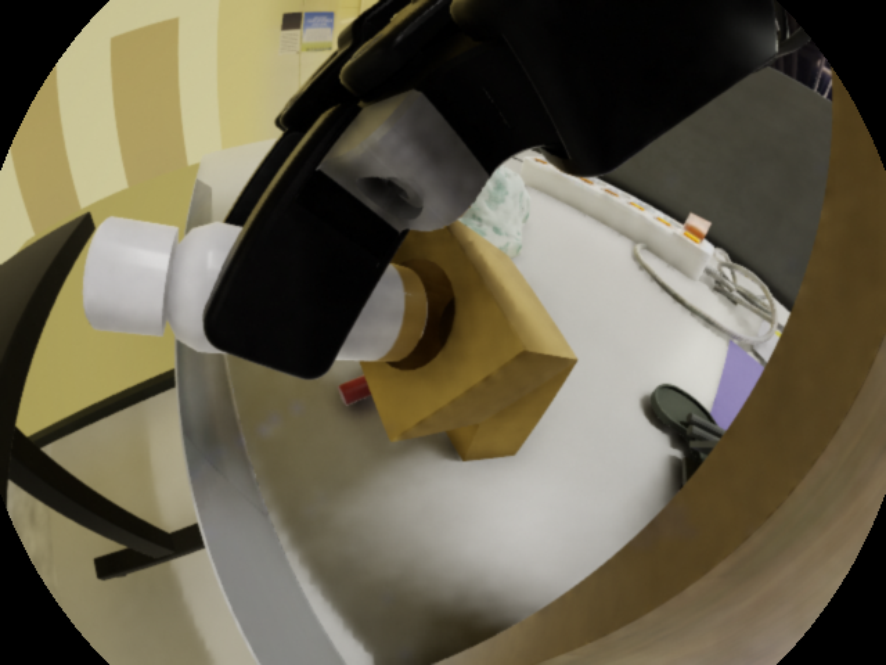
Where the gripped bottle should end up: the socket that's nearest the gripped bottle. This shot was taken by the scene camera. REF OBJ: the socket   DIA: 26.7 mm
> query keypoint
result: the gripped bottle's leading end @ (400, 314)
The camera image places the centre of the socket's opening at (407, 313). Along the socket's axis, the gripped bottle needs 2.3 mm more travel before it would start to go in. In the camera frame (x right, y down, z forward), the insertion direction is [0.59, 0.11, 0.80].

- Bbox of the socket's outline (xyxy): [370, 258, 455, 370]
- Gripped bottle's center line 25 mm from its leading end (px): (298, 299)
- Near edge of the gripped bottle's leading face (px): (431, 322)
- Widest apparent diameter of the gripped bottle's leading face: 90 px
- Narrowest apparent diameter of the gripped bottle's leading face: 56 px
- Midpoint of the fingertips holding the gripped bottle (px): (245, 327)
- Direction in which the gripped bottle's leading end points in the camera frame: [0.69, 0.08, 0.72]
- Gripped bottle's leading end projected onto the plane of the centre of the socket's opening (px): (407, 316)
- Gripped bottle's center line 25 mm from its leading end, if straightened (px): (306, 293)

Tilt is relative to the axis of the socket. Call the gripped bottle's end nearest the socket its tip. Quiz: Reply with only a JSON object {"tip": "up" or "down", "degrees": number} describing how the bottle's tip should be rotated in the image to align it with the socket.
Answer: {"tip": "down", "degrees": 3}

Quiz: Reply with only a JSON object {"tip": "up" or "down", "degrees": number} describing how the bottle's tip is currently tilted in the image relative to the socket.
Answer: {"tip": "up", "degrees": 3}

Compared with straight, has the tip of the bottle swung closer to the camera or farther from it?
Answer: closer

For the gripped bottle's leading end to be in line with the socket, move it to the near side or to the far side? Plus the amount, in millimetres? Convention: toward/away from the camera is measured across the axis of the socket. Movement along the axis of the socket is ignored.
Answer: 0 mm
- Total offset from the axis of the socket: 1 mm
